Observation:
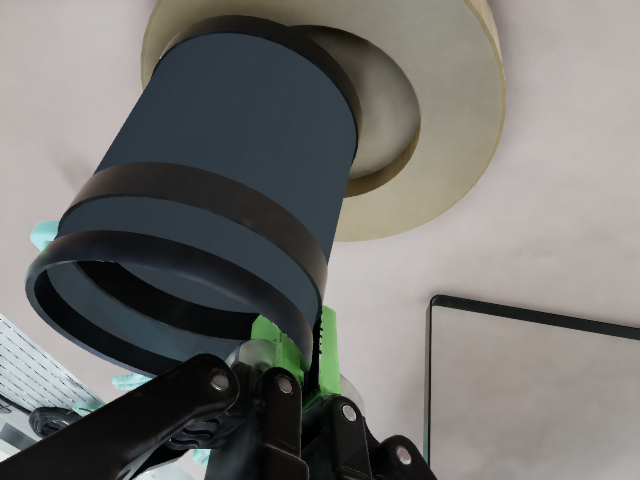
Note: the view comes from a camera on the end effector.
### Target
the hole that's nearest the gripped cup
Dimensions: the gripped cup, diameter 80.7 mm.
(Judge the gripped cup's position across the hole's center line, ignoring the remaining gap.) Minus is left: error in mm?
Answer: -22.8 mm
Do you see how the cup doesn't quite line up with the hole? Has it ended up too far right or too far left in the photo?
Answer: It's ended up too far left.
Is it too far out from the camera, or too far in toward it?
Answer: Too far in toward the camera, 2.6 mm.
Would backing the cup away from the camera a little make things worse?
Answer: No
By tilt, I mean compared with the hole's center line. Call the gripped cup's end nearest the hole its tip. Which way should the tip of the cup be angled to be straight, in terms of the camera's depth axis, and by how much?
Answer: Away from the camera, 5°
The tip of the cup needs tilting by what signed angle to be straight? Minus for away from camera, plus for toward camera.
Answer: -5°
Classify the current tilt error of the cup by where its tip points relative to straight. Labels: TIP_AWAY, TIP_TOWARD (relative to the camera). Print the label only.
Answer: TIP_TOWARD
